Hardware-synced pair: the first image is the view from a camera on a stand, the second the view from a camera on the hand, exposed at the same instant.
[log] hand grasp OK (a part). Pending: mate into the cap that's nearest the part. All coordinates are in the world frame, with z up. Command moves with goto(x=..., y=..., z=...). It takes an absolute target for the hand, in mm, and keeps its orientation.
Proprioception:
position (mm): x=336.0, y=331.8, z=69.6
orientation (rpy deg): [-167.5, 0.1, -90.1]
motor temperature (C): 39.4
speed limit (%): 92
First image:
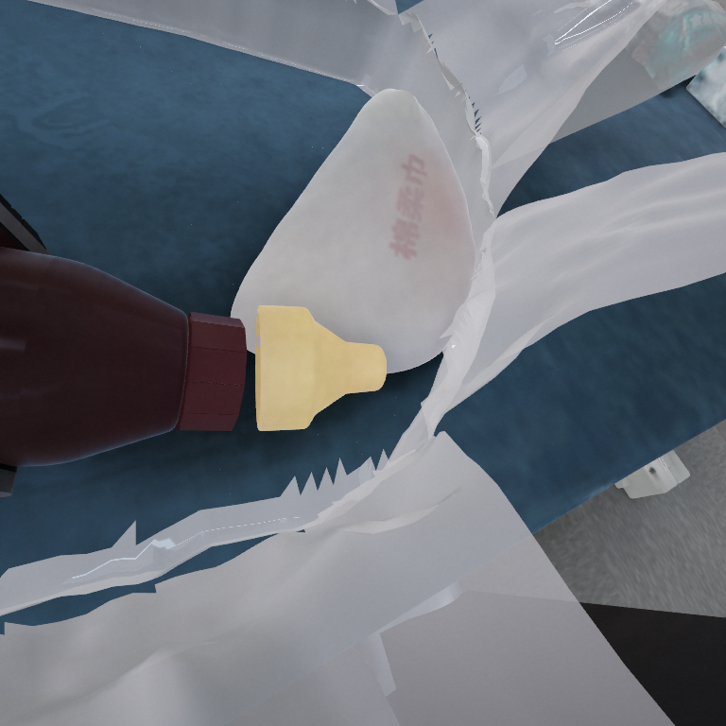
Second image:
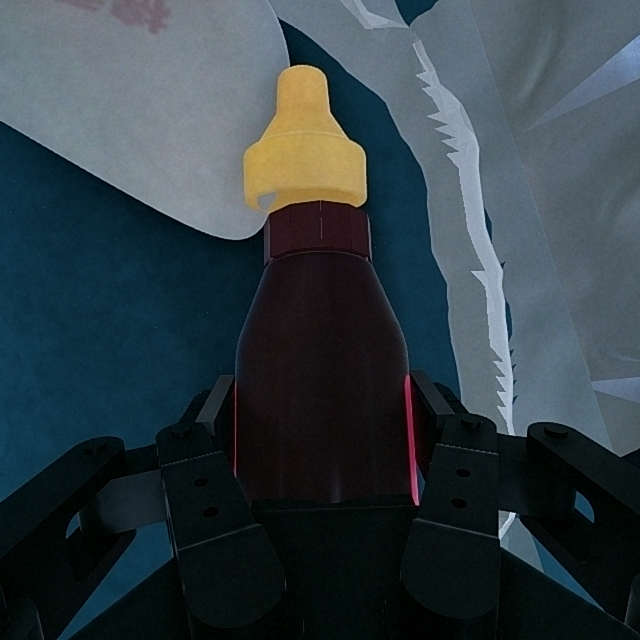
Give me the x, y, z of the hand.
x=336.0, y=331.8, z=69.6
